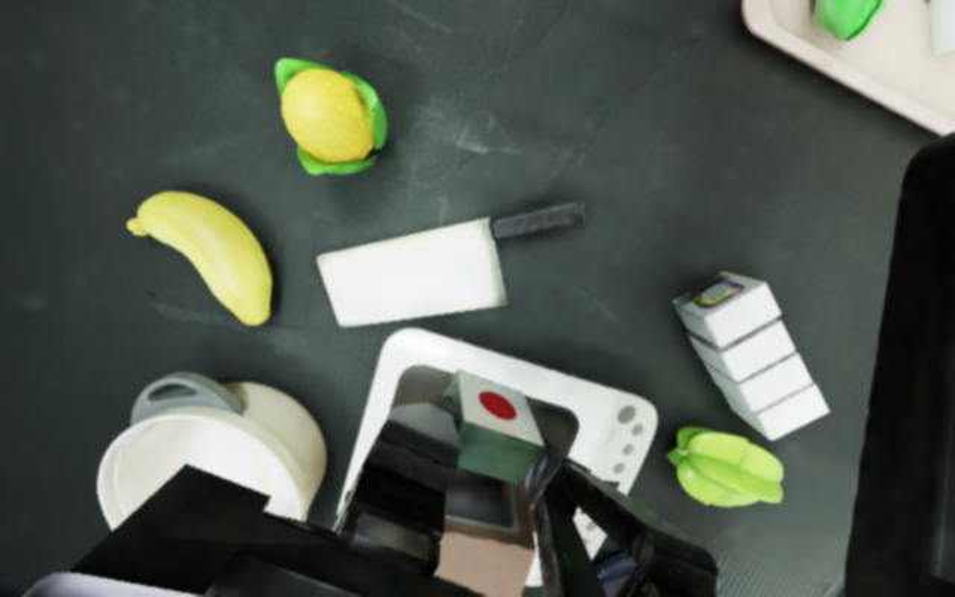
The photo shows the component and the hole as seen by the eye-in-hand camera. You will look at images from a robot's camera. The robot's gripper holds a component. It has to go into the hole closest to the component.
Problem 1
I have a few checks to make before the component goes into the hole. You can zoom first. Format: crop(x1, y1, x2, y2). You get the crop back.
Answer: crop(300, 307, 590, 597)
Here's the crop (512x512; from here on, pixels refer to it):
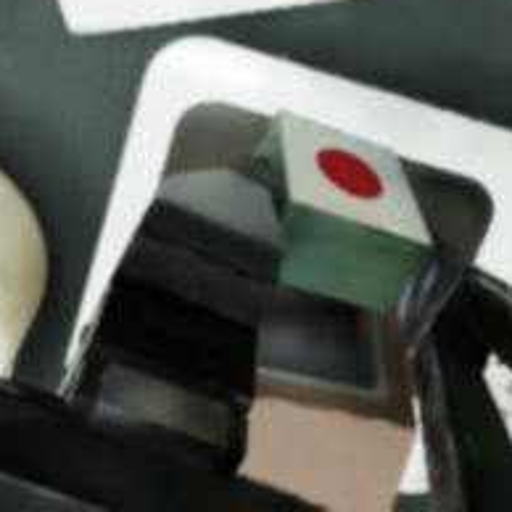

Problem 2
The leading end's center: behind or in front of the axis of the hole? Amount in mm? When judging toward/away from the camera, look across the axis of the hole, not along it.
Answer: 9 mm in front

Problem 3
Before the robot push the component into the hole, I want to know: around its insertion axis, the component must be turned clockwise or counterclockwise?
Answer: Clockwise

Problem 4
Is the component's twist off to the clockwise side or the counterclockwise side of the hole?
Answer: counterclockwise

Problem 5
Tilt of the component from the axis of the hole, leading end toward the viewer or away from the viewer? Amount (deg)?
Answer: 1 degree away

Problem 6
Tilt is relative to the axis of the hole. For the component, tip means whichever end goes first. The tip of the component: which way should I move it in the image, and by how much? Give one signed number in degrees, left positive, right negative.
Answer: -13°

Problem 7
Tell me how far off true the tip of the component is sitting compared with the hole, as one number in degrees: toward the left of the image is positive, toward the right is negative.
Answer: 13°

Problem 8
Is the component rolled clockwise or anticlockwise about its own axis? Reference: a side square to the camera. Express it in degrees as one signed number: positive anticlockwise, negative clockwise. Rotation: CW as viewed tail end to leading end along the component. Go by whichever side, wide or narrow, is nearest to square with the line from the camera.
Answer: 27

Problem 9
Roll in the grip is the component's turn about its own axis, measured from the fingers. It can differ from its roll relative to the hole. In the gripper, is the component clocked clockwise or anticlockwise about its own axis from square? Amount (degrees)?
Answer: 9 degrees anticlockwise

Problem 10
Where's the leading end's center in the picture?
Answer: (311, 239)

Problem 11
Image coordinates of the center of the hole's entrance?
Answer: (306, 319)

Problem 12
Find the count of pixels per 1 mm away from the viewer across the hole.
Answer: 2.5

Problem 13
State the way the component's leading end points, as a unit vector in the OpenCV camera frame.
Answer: [-0.44, 0.86, 0.26]

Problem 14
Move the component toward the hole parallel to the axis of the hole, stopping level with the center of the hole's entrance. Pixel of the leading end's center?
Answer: (283, 337)

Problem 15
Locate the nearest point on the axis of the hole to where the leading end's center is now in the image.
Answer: (333, 225)
